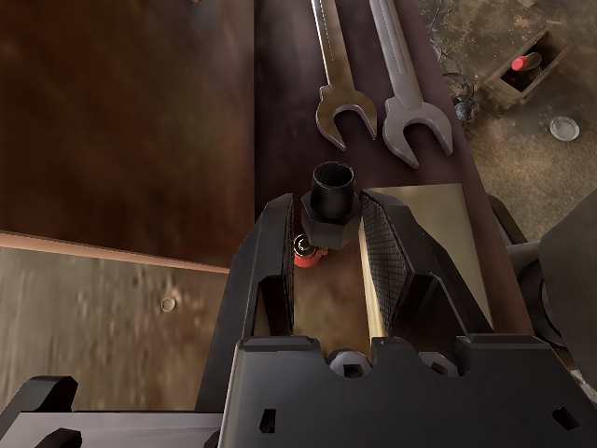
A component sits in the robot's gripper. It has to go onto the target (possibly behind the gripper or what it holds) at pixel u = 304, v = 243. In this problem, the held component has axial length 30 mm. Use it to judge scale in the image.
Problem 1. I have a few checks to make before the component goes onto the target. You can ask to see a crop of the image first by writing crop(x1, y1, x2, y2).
crop(270, 160, 390, 280)
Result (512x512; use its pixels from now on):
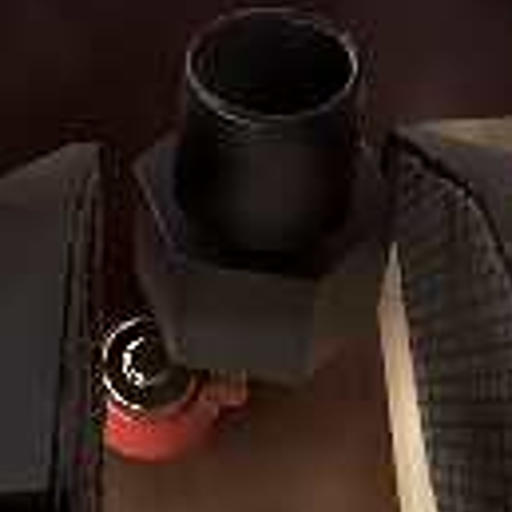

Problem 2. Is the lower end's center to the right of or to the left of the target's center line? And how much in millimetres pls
right, 11.0 mm

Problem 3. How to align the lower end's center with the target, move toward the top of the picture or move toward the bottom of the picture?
down

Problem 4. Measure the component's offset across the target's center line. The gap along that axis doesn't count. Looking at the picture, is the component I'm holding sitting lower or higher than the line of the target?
higher

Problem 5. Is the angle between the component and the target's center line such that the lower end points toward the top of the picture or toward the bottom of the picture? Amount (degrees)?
down, 26°

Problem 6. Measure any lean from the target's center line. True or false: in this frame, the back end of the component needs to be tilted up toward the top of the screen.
False
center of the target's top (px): (148, 358)
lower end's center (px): (254, 290)
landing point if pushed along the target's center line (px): (247, 310)
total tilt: 26°
